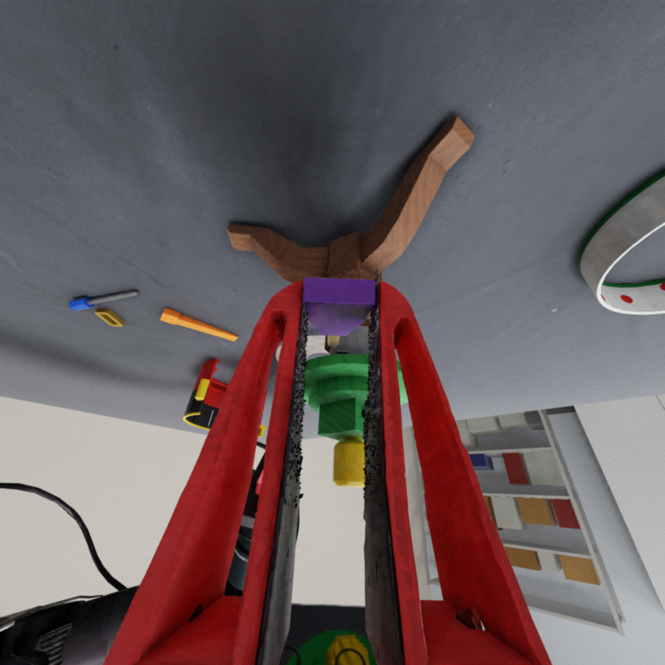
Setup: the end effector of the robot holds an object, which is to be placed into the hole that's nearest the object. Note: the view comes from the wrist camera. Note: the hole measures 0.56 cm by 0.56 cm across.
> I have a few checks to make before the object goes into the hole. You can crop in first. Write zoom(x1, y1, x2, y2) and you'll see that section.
zoom(260, 280, 380, 400)
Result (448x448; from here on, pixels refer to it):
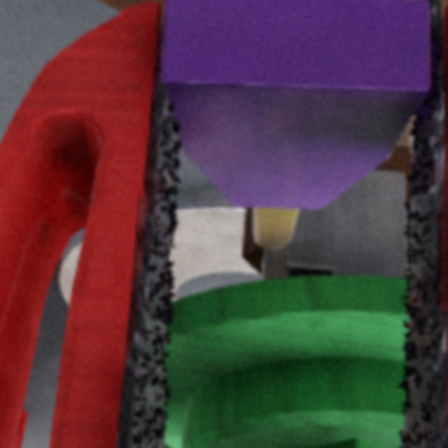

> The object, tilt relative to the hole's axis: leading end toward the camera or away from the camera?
Away

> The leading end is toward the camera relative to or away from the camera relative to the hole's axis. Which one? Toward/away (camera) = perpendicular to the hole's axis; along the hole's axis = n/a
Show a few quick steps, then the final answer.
Leading end at (272, 231), hole at (310, 285)
Gap along the axis ≈ 4.4 mm
Pushed straight in, it lands at (269, 247)
Its miss has a component of 29.6 px away from the camera
Scale that way ≈ 6.44 px/mm
Offset = 29.6 / 6.44 = 4.6 mm
So: Away

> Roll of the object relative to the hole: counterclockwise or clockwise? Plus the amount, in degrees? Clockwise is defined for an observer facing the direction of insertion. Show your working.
Across its leading end, its midline runs from (257, 231) to (286, 232)
Matched to the hole, that would run from (257, 230) to (286, 233)
So it's rolled about 2° counterclockwise
So: Counterclockwise, 2°

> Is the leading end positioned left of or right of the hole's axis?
Left

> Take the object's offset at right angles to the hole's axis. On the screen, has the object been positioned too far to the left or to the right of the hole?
It has been positioned too far to the left.
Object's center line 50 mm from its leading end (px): (283, 139)
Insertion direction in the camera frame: [-0.07, 0.53, 0.85]
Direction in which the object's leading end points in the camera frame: [-0.02, 0.19, 0.98]
